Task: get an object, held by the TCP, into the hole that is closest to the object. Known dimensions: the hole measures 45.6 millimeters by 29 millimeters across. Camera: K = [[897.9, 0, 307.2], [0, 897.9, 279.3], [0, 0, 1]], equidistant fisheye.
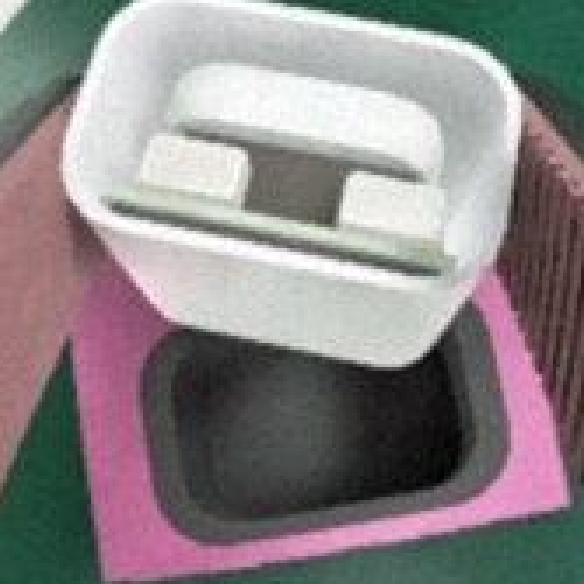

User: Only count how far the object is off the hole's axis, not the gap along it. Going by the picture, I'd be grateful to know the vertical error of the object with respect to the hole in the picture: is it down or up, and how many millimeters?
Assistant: Up, 21.0 mm
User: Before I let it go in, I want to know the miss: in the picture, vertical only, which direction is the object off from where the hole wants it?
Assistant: Up
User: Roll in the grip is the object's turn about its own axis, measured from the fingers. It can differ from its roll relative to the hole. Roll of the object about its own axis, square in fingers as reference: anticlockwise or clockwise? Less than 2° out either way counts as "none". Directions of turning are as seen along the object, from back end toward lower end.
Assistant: Clockwise
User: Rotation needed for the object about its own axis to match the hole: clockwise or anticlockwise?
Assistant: Anticlockwise
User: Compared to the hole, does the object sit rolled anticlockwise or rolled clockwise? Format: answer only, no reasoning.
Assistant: Clockwise
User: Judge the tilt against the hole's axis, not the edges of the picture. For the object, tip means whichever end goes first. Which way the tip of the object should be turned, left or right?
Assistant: It should be turned to the right.
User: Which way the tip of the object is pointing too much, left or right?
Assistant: It points too much to the left.
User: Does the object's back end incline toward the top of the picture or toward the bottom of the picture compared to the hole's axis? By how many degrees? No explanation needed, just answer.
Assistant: Up, 1°
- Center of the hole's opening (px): (320, 413)
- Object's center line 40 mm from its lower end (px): (293, 150)
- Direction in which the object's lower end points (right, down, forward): [0.01, 0.26, 0.96]
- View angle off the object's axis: 16°
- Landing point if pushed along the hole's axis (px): (307, 279)
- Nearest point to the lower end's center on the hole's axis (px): (314, 405)
